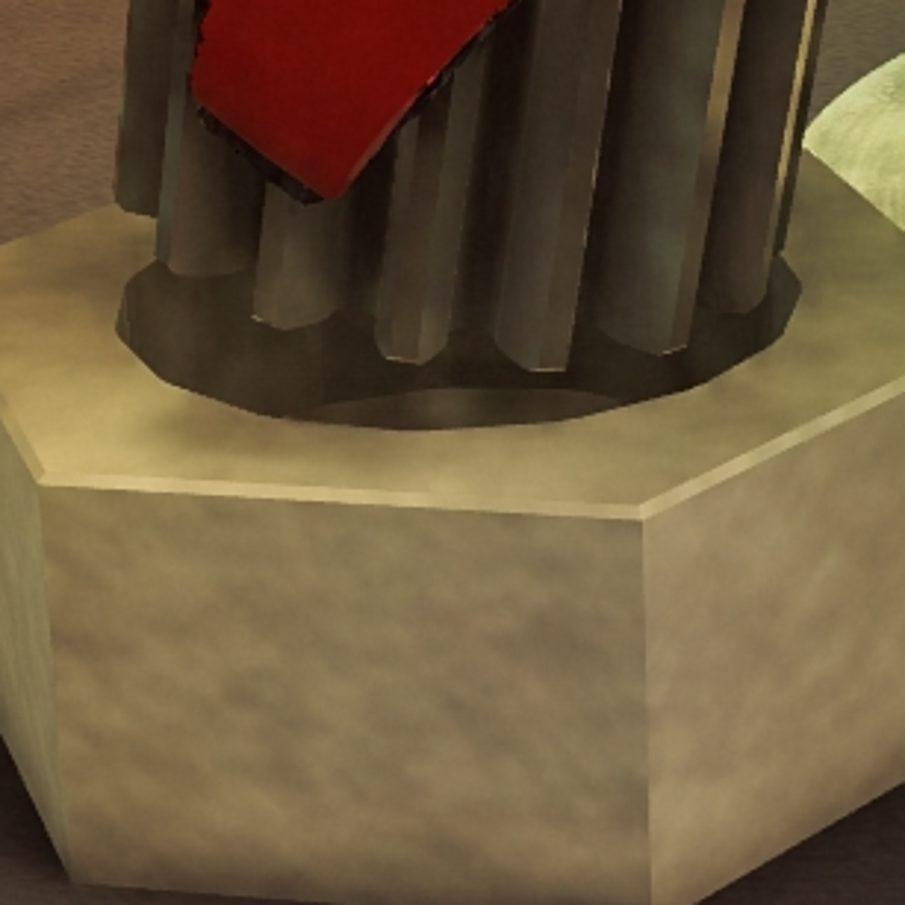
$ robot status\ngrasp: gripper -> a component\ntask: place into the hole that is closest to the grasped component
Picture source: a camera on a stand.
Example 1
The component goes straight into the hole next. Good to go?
Not yet. Tilt the component's back end 9° to the left and 7° away from the viewer, pivoting on its leading end. Then guide it straight in.
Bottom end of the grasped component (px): (448, 210)
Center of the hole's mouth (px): (457, 296)
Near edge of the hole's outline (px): (463, 430)
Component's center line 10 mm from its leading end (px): (467, 65)
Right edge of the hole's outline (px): (800, 282)
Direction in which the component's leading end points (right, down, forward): [-0.12, 0.85, 0.52]
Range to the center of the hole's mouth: 28.2 cm
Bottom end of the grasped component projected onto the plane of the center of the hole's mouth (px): (452, 296)
